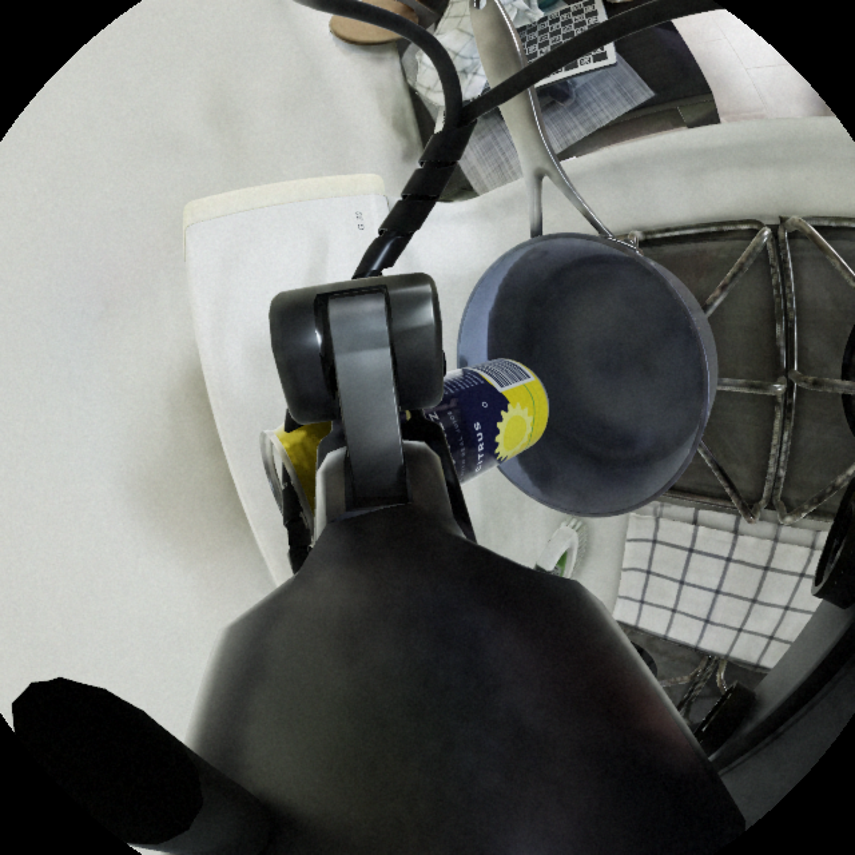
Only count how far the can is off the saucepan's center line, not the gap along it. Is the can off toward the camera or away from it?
away
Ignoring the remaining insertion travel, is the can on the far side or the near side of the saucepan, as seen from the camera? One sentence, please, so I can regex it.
It is on the far side.
